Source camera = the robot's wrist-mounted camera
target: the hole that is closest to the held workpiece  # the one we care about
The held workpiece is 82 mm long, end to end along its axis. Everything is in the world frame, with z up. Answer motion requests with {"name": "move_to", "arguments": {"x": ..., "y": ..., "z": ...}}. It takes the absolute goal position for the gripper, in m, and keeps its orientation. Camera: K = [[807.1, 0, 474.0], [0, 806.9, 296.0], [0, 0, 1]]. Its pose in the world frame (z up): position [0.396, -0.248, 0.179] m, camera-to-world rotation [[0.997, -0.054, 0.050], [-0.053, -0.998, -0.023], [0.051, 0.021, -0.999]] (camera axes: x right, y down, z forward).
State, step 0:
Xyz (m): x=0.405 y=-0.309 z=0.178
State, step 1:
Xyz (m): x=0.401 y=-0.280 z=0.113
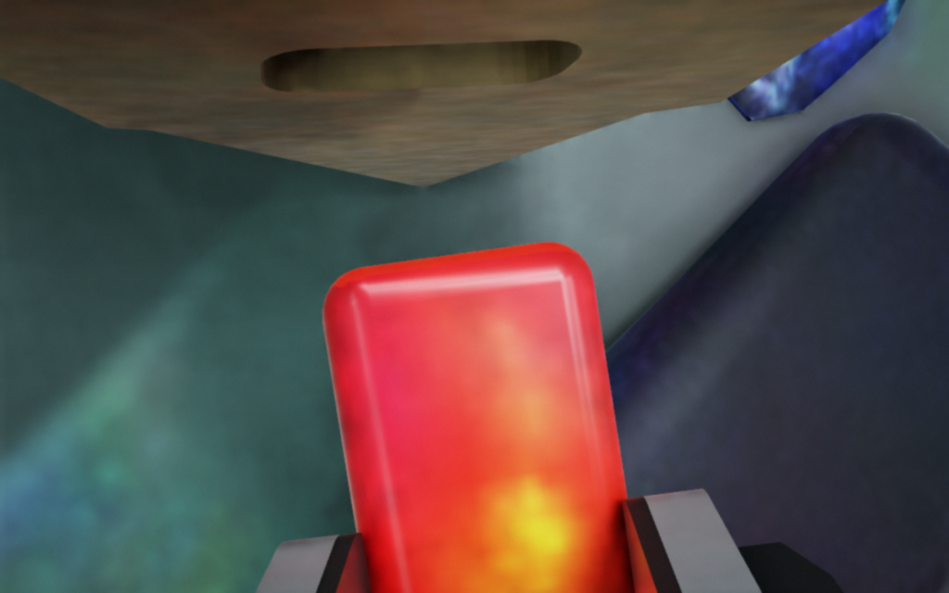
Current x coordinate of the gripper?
0.401
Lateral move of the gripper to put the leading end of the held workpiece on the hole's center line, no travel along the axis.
{"name": "move_to", "arguments": {"x": 0.399, "y": -0.280, "z": 0.110}}
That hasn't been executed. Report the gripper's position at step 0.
x=0.405 y=-0.309 z=0.178
